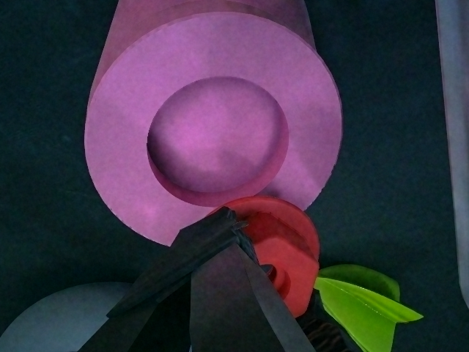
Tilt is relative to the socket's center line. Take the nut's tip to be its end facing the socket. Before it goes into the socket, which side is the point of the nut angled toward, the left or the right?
It's angled toward the left.
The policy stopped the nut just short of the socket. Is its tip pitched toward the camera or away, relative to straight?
Its tip is pitched away from the camera.
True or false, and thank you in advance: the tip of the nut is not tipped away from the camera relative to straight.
False
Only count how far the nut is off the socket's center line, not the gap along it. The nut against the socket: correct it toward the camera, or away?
toward the camera
